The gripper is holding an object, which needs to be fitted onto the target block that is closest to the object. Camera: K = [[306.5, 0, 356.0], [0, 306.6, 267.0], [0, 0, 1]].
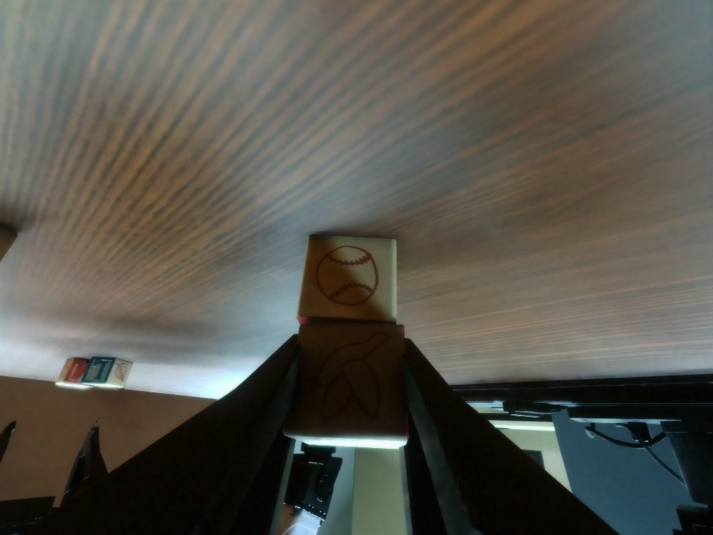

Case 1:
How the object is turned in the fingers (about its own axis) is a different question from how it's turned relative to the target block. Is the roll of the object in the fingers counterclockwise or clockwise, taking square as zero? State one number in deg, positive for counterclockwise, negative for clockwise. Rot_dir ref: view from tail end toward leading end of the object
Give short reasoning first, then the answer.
Across its leading end, its midline runs from (310, 339) to (402, 340)
Square in the fingers, that would run from (309, 337) to (402, 342)
So it's rolled about 7° counterclockwise
So: 7

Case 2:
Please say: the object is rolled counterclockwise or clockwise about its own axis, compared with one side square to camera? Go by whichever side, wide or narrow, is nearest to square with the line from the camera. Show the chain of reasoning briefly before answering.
Across its leading end, its midline runs from (310, 339) to (402, 340)
Square to the camera, that would run from (309, 337) to (402, 342)
So it's rolled about 7° counterclockwise
So: counterclockwise

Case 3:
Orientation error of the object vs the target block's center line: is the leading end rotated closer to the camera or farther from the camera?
farther

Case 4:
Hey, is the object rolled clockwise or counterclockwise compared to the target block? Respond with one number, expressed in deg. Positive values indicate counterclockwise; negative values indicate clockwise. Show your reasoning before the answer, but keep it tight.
Across its leading end, its midline runs from (310, 339) to (402, 340)
Matched to the target block, that would run from (309, 337) to (402, 342)
So it's rolled about 6° counterclockwise
So: 6

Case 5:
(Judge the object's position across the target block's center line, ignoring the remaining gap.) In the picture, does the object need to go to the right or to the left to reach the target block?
It needs to go to the left.
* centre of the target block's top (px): (346, 333)
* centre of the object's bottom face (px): (356, 340)
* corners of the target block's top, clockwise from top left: (294, 316), (397, 322), (387, 346), (307, 341)
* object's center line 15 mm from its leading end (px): (353, 388)
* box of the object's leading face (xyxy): [299, 321, 404, 355]
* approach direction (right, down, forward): [0.06, -0.88, 0.46]
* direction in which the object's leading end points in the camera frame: [0.05, -0.83, 0.55]
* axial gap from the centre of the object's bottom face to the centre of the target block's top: 2.1 mm
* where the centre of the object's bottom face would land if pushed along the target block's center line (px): (356, 333)
